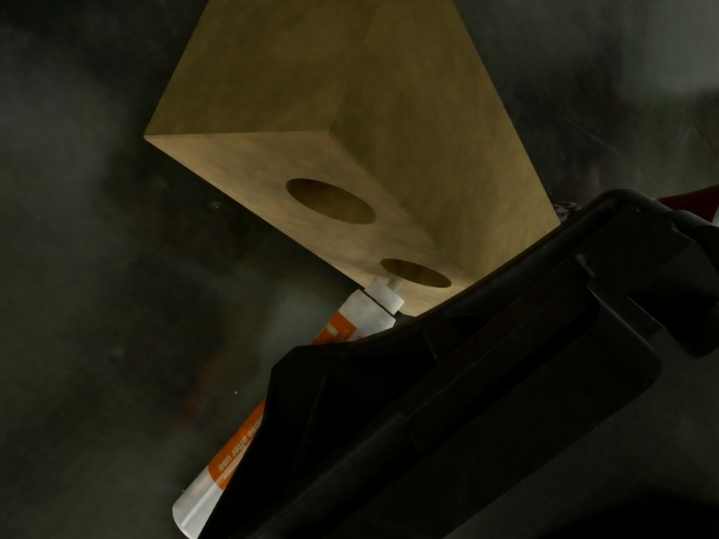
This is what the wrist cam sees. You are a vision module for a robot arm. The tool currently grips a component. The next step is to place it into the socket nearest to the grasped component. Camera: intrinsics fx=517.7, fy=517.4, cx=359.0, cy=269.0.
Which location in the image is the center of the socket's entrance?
(415, 273)
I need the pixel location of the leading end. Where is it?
(397, 279)
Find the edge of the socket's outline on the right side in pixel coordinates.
(451, 285)
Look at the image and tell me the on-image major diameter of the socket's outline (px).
75 px
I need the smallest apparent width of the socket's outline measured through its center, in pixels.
19 px
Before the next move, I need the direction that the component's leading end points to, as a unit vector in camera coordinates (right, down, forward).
[0.64, -0.77, 0.03]
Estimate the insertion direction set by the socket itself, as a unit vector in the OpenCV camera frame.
[0.33, -0.92, 0.22]
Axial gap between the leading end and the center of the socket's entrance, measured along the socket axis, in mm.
1.3 mm
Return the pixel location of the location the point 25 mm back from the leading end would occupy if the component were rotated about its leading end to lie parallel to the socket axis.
(372, 353)
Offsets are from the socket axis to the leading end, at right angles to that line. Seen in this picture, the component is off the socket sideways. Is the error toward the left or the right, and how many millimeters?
Toward the left, 4.7 mm
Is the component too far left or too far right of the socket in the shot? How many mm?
Left, 4.7 mm
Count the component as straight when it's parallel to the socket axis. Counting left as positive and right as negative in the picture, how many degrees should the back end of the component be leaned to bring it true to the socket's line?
-21°
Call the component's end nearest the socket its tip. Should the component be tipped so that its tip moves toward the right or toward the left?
Its tip should move toward the left.
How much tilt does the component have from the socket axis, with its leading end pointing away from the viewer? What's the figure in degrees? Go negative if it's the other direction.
-9
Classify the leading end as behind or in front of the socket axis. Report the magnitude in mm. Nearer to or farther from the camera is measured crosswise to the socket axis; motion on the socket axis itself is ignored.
behind, 9.7 mm
